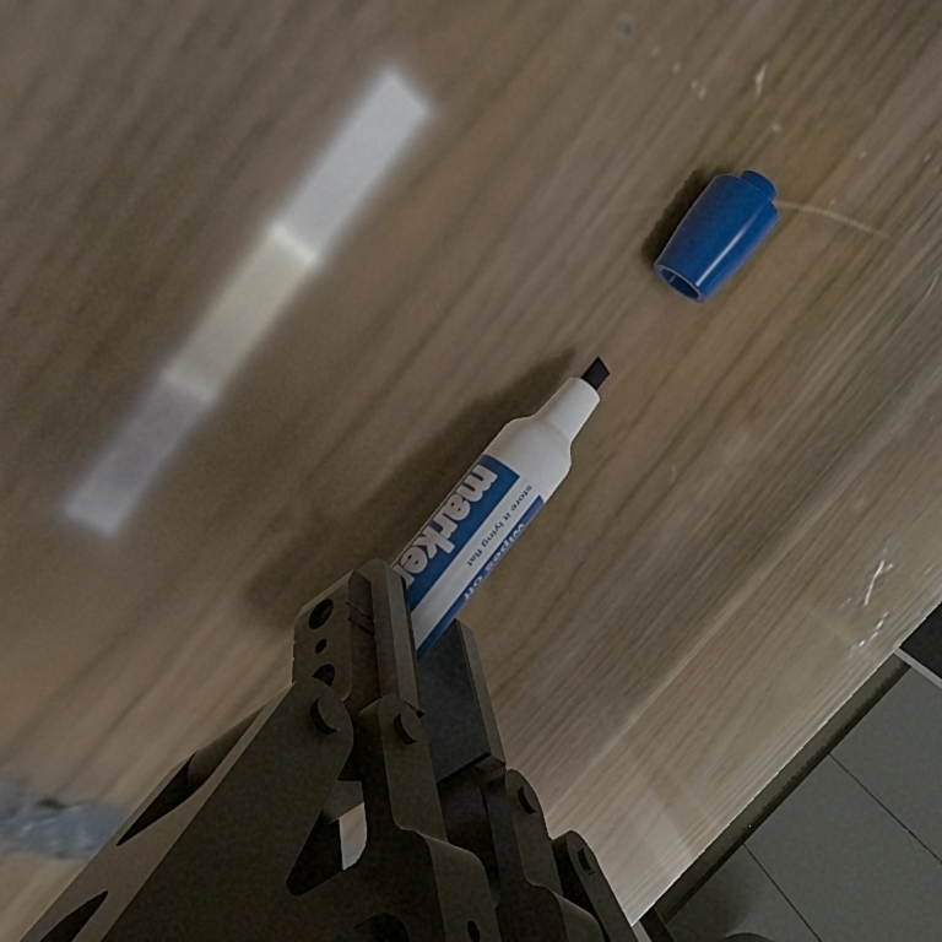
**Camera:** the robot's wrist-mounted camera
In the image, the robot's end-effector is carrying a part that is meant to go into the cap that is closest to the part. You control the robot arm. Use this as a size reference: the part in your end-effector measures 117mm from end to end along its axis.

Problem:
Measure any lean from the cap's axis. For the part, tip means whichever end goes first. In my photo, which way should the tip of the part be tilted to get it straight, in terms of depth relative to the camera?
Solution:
Toward the camera
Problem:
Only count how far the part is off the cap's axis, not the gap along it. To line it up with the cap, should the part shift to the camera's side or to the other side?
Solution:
the other side
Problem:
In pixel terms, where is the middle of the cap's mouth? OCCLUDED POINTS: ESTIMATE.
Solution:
(679, 284)
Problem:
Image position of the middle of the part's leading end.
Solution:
(603, 359)
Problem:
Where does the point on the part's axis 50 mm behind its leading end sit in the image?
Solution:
(471, 523)
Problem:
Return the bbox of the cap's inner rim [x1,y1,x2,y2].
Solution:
[661, 269, 698, 298]
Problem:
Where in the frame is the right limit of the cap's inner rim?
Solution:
(697, 297)
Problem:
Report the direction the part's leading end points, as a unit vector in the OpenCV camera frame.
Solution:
[0.62, -0.77, 0.15]
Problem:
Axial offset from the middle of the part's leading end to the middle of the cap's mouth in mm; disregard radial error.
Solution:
25 mm
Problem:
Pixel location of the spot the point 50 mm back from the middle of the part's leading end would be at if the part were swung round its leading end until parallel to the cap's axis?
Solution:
(474, 522)
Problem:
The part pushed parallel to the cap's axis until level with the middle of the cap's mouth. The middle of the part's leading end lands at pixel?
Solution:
(671, 273)
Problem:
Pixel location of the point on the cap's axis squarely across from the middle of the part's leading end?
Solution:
(612, 367)
